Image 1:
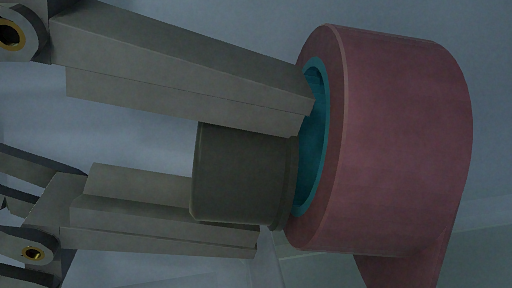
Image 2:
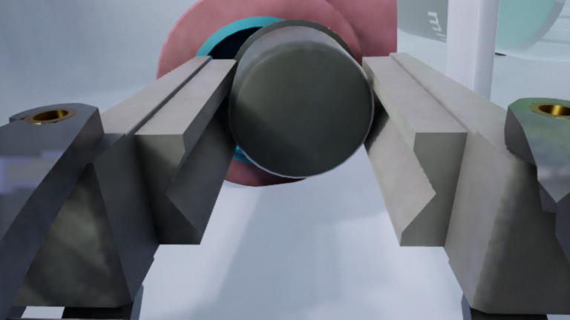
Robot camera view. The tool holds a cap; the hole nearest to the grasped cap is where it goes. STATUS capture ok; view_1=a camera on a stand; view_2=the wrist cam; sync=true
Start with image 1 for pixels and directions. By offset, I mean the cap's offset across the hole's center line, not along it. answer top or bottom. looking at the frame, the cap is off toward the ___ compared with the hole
bottom
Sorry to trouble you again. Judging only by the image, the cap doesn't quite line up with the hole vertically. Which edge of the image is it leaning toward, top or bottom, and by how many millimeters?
Bottom, 10.0 mm
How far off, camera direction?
1.1 mm too far from the camera.
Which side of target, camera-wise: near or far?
Far.
